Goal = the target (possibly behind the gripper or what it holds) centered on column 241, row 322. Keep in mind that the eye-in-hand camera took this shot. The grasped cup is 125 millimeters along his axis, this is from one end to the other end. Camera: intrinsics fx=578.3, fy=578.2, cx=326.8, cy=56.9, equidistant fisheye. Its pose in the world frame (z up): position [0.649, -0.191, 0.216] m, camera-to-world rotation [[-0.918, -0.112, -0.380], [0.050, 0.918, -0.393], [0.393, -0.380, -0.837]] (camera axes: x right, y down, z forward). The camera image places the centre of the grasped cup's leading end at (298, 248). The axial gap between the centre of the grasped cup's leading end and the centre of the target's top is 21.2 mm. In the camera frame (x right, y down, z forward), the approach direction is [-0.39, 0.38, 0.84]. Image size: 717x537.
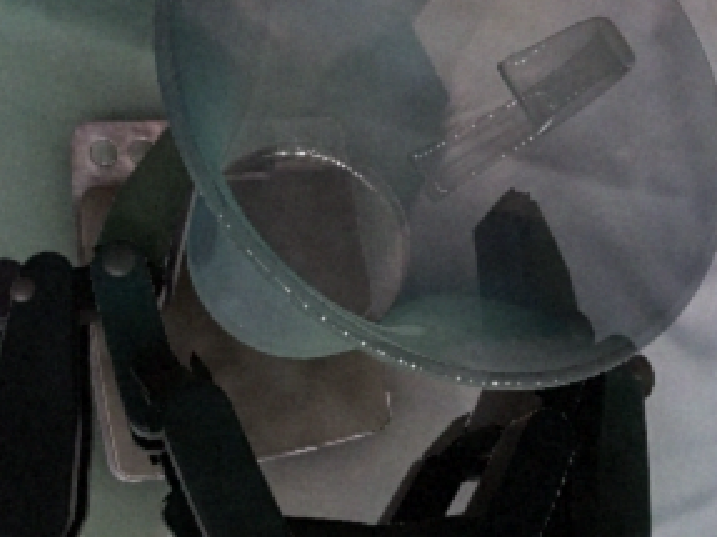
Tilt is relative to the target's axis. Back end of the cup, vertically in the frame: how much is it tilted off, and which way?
8°, up
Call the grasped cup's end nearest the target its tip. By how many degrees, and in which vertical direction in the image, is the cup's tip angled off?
8° down
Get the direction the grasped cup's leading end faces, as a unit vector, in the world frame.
[-0.12, 0.14, -0.98]
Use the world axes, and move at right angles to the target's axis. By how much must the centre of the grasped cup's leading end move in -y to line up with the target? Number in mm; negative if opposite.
-24
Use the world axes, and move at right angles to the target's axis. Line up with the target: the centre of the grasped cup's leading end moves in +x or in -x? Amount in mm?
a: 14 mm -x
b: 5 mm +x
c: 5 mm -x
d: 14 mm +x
d
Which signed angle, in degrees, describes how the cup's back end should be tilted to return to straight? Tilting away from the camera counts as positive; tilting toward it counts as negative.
+7°
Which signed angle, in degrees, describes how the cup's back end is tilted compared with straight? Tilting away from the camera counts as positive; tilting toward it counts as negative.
-7°
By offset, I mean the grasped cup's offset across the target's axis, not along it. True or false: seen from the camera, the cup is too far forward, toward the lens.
False
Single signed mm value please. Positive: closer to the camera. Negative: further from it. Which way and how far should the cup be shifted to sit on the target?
14
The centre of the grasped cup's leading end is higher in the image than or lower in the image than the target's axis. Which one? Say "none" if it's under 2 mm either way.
Higher
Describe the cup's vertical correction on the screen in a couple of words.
Move it down
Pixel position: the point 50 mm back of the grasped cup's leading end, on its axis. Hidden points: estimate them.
(343, 203)
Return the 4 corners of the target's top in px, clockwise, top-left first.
(78, 184), (350, 169), (393, 426), (118, 483)
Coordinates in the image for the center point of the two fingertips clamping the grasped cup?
(354, 148)
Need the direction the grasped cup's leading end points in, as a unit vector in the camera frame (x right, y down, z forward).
[-0.26, 0.51, 0.82]
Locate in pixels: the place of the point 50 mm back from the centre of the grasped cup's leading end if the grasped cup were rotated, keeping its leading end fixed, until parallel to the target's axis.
(370, 230)
